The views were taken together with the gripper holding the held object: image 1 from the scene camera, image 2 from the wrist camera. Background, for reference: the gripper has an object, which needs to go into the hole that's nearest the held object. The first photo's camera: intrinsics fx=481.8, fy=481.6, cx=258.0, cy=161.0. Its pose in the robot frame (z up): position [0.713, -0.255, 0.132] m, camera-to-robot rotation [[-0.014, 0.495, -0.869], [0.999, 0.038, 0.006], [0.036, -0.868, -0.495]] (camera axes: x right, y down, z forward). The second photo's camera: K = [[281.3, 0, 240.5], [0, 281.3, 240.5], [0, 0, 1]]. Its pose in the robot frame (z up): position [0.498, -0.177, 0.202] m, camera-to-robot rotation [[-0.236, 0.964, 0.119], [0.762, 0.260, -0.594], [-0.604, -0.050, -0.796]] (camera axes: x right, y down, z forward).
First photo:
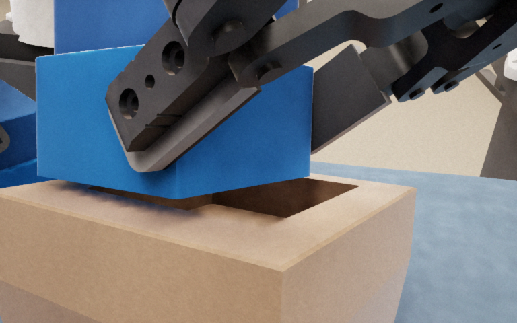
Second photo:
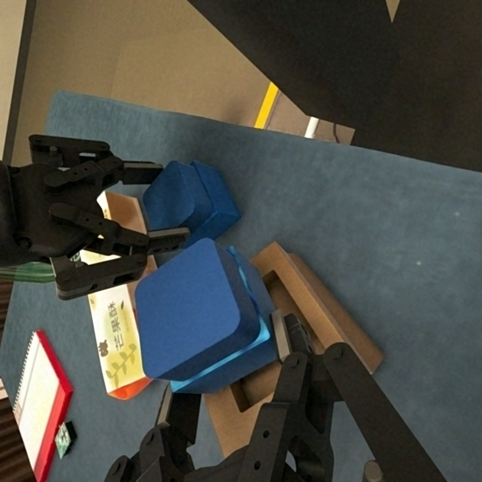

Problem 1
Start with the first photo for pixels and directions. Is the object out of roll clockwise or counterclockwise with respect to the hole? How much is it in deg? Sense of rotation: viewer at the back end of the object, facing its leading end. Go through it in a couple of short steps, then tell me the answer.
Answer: Across its leading end, its midline runs from (95, 185) to (239, 168)
Matched to the hole, that would run from (101, 186) to (234, 167)
So it's rolled about 5° clockwise
Answer: Clockwise, 5°

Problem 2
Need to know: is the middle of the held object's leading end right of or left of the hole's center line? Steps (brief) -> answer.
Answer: Leading end at (179, 175), hole at (231, 187)
Gap along the axis ≈ 3.5 mm
Pushed straight in, it lands at (178, 186)
Its miss has a component of 52.8 px left
Scale that way ≈ 3.03 px/mm
Offset = 52.8 / 3.03 = 17.4 mm
Answer: Left

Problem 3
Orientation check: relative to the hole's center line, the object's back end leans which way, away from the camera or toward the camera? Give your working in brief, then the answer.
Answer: If it were straight, the object would be seen about 79° from end-on
It's seen about 83° from end-on
Its back end leans 83 - 79 = 4° away from the camera, so its leading end points toward the camera
Answer: Away

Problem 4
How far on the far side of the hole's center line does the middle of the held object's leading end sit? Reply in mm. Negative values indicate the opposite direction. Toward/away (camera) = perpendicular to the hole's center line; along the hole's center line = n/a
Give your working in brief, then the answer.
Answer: The first photo: leading end at (179, 175), hole at (231, 187)
The second photo: leading end at (234, 326), hole at (258, 335)
Let g be the gap along the axis, d the offset away from the first photo's camera, and s the offset to the right in the first photo
s ≈ -17.4 mm
In the first photo it looks 3.2 mm out along the axis: 0.98 g + 0.21 d + 0.01 s = 3.2
In the second photo it looks -1.7 mm across the axis (down is positive): -0.99 d + 0.11 s = -1.7
Solving: g = 3.5 mm, d = -0.2 mm
Answer: -0.2
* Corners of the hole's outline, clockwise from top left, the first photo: (84, 188), (212, 164), (361, 185), (265, 227)
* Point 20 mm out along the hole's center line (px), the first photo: (233, 127)
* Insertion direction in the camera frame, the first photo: [-0.04, 0.99, 0.15]
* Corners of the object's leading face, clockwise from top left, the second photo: (188, 308), (256, 266), (295, 349), (209, 395)
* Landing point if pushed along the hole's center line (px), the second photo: (237, 327)

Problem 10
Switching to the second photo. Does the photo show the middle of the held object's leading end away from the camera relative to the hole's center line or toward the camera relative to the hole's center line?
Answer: Away

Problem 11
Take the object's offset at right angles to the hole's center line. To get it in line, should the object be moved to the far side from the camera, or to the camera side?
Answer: To the camera side, 17.3 mm.
